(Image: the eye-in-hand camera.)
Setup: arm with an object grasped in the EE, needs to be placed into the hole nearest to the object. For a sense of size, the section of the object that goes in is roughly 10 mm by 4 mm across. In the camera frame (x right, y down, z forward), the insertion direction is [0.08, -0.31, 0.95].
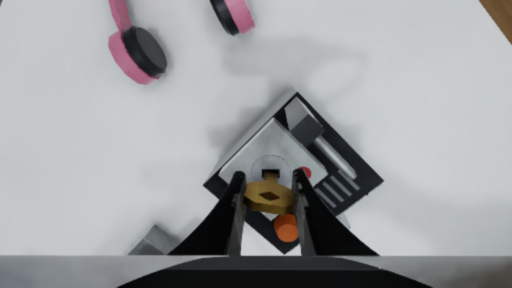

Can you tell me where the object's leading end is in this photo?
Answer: (270, 173)
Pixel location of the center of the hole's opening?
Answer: (270, 173)
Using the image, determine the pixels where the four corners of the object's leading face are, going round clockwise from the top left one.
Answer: (265, 171), (277, 173), (276, 176), (264, 174)
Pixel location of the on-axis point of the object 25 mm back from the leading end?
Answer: (269, 186)
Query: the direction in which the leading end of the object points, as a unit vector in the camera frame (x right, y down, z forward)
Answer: [0.09, -0.21, 0.97]
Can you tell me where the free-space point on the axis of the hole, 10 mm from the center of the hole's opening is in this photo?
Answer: (270, 179)
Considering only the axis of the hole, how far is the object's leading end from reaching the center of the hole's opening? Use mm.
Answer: 0.4 mm
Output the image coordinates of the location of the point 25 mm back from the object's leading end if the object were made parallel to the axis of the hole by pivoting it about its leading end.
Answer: (269, 190)
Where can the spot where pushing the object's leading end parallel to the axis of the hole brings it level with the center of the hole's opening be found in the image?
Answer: (270, 173)
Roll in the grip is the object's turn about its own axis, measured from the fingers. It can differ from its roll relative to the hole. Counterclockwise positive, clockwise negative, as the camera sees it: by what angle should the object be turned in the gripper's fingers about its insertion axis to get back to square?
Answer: 10°
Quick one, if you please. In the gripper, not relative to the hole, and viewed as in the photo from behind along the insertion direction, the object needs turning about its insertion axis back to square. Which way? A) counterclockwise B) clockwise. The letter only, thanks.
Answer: A
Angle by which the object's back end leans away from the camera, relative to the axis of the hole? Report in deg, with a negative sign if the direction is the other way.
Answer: -6
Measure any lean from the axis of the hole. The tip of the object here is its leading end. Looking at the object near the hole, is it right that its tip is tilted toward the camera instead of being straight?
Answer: No
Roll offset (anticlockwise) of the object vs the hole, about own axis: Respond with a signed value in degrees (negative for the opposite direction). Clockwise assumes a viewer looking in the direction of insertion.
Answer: -10
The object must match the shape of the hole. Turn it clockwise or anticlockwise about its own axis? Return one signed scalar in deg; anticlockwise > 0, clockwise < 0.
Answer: 10
